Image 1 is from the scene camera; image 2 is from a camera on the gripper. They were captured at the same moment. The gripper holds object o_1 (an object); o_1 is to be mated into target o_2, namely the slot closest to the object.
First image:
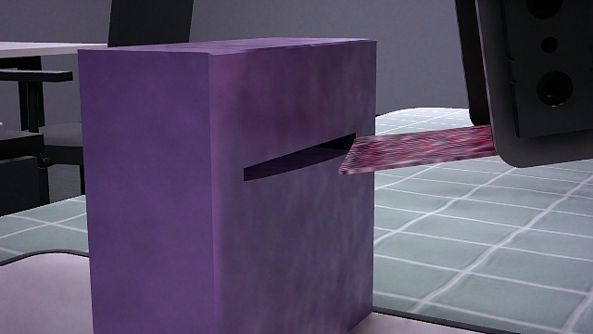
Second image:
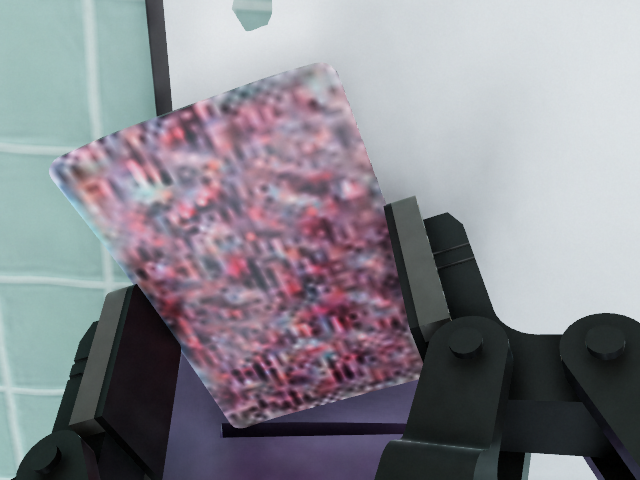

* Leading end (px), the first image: (347, 155)
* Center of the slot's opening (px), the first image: (307, 158)
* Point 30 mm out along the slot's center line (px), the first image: (420, 168)
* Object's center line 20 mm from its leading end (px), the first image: (429, 145)
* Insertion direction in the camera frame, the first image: [-0.88, -0.09, 0.46]
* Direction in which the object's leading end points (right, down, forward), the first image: [-0.98, 0.12, 0.16]
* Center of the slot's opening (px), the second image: (335, 428)
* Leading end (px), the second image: (338, 399)
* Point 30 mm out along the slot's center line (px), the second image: (337, 336)
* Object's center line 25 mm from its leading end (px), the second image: (303, 335)
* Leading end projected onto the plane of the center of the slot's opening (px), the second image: (337, 432)
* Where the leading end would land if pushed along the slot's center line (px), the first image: (306, 151)
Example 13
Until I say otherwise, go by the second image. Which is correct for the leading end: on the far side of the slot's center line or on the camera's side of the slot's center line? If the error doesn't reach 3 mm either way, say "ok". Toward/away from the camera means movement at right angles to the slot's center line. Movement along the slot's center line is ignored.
ok
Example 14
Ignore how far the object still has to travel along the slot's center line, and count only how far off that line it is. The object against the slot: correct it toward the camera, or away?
away
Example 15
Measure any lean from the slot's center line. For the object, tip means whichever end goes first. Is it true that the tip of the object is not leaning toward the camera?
Yes
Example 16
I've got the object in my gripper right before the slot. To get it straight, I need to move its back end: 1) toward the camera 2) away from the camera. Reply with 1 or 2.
2
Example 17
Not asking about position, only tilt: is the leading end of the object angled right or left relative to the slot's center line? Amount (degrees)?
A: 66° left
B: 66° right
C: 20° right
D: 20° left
C
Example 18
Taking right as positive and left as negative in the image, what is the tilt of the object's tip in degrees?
20°
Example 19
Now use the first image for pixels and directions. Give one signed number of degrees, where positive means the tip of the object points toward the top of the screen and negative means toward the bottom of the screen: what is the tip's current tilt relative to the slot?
-12
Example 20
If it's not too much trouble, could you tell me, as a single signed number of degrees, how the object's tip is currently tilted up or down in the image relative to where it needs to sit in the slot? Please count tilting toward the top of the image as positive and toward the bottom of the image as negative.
-12°
